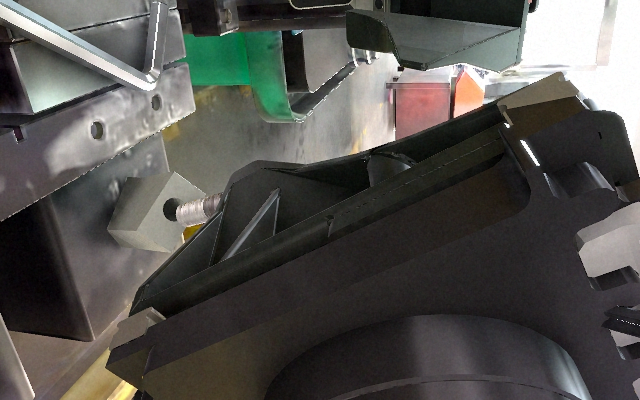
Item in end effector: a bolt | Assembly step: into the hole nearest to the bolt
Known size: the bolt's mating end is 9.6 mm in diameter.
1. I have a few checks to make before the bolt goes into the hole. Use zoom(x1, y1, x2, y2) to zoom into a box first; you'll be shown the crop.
zoom(140, 160, 260, 280)
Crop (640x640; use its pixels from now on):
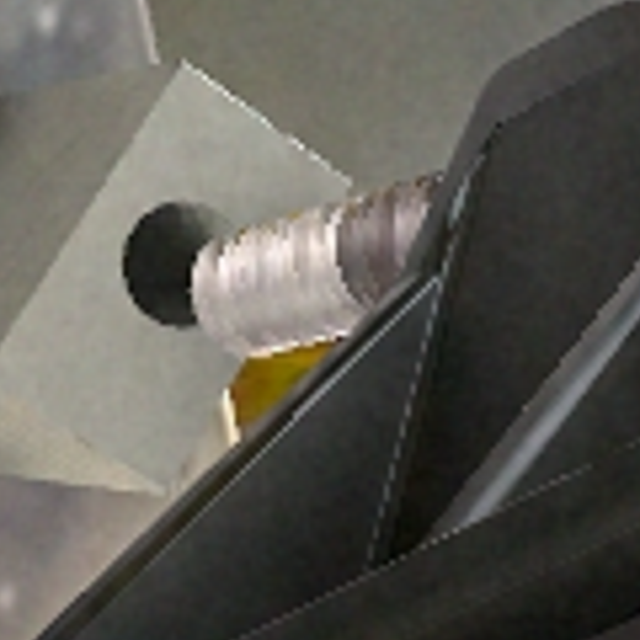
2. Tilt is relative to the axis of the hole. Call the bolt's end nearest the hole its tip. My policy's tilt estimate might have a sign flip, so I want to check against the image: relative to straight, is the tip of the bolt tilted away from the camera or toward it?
The tip is tilted toward the camera.
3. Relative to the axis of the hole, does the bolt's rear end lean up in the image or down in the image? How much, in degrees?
up, 8.5°
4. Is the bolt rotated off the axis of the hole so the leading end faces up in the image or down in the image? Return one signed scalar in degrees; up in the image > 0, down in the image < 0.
-8.5
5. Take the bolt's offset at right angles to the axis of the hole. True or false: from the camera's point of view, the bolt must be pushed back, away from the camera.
True
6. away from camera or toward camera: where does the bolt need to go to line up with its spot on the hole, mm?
away from camera, 4.7 mm
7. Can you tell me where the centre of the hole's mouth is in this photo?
[184, 264]
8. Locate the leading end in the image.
[235, 296]
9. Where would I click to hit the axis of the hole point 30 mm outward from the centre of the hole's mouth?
[342, 256]
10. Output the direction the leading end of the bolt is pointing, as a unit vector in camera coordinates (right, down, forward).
[-0.79, 0.19, 0.58]
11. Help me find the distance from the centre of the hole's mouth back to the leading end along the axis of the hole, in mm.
21.0 mm
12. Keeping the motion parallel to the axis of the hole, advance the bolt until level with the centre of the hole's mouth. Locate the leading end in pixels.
[131, 299]
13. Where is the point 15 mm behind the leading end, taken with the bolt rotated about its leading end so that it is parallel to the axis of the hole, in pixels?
[320, 294]
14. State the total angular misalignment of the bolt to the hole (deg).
17.5°
